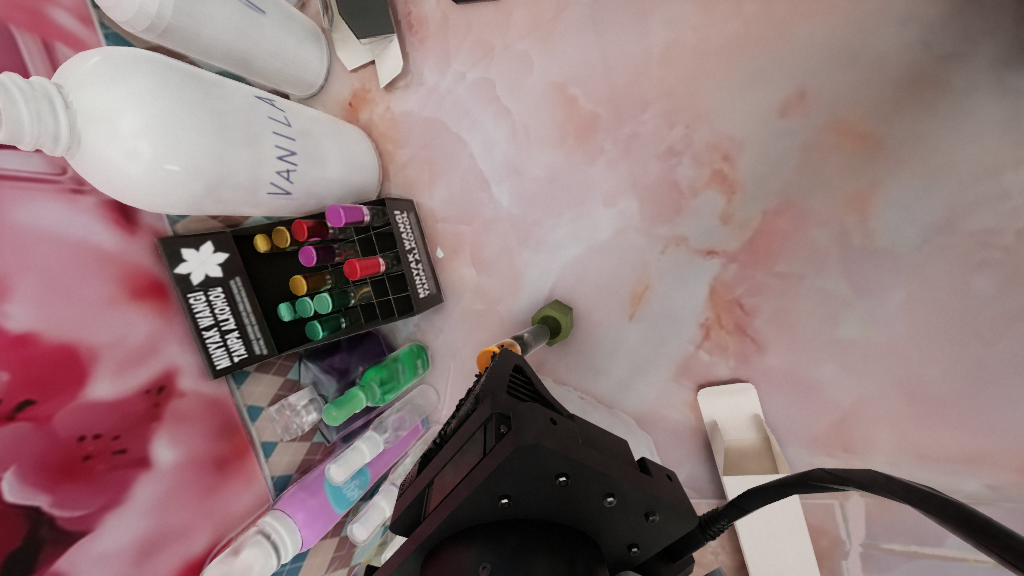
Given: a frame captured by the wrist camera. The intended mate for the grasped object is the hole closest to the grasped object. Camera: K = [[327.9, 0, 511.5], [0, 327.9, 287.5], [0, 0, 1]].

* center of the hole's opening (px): (548, 327)
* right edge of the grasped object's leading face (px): (550, 335)
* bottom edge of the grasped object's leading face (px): (540, 344)
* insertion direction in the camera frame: [0.34, -0.18, 0.92]
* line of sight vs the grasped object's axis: 22 deg
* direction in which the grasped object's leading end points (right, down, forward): [0.41, -0.06, 0.91]
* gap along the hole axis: 4 mm
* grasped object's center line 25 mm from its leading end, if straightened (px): (531, 344)
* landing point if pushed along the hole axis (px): (541, 332)

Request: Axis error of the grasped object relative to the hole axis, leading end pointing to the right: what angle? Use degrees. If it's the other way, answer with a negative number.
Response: 5

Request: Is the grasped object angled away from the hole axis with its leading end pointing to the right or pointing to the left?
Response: right

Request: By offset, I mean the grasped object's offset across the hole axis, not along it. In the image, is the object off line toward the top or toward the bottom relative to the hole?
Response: Toward the bottom

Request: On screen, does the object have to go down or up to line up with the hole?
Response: Up

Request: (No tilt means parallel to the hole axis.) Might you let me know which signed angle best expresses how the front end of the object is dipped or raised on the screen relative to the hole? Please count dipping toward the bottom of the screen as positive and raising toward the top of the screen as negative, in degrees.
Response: +7°
